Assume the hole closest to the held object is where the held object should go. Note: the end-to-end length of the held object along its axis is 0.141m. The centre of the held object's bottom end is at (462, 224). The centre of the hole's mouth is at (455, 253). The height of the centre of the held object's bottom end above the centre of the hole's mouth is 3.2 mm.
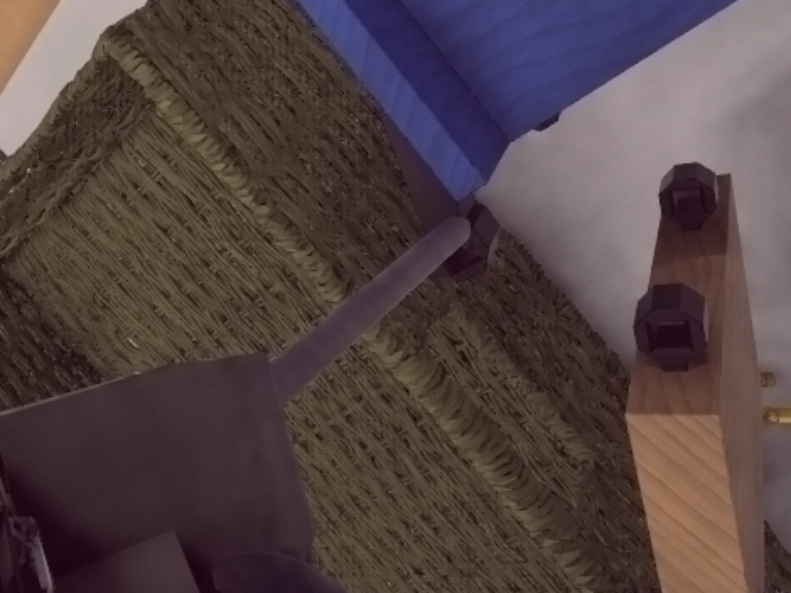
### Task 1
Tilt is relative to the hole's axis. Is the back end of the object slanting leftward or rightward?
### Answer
It slants leftward.
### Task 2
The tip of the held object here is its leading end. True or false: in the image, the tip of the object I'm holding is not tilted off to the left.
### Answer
True
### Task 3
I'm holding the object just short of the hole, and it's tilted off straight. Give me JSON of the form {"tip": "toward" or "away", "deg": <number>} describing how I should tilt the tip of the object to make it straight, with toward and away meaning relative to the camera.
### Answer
{"tip": "toward", "deg": 5}
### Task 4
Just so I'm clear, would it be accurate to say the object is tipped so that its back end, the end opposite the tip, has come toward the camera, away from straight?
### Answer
Yes
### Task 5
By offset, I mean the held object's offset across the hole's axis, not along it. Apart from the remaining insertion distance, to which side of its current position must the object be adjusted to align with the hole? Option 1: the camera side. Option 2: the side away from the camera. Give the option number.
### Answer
2
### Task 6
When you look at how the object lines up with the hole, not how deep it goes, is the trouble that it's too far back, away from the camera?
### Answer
No
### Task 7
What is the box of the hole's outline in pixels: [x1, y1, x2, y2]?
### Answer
[431, 231, 479, 273]
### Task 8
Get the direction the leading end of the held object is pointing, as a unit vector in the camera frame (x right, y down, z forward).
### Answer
[0.55, -0.31, 0.78]
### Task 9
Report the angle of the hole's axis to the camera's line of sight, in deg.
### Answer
31 degrees
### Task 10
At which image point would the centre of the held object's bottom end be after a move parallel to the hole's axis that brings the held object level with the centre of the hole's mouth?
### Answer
(466, 218)
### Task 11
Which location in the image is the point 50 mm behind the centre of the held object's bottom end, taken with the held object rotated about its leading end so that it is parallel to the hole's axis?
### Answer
(389, 351)
